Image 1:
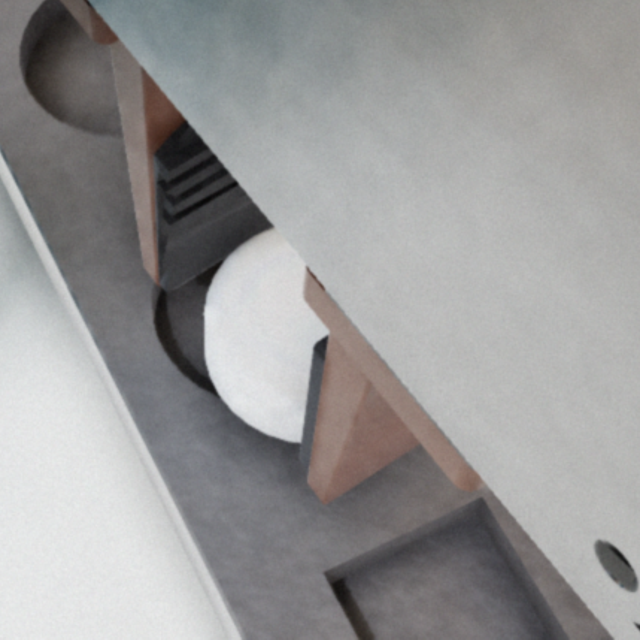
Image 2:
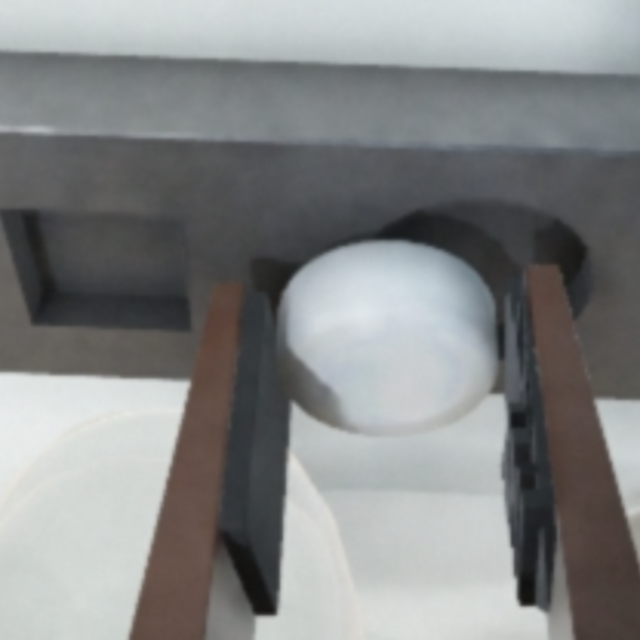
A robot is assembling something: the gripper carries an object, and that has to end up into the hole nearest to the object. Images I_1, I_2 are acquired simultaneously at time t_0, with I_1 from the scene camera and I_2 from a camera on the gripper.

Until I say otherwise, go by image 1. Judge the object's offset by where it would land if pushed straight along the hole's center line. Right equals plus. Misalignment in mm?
7 mm

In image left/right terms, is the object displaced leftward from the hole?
No

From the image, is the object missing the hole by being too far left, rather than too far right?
No

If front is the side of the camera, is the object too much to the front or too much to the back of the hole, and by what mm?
Too much to the front, 11 mm.

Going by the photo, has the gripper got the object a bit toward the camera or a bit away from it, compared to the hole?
A bit toward the camera, 11 mm.
